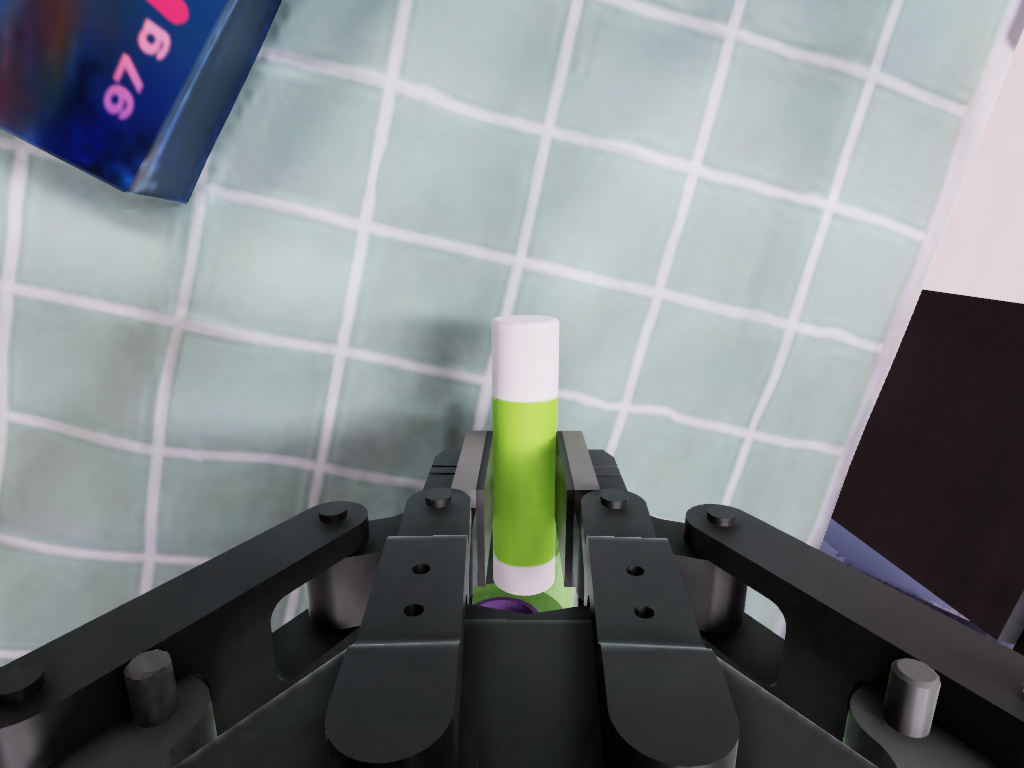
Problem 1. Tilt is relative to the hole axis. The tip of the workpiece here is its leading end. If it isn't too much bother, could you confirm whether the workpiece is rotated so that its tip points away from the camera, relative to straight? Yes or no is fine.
No
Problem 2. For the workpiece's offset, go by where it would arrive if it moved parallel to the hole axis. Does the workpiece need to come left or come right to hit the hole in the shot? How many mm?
Left, 5.7 mm
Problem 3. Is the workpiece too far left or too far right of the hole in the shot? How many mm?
Right, 5.7 mm
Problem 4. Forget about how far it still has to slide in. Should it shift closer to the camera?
Yes
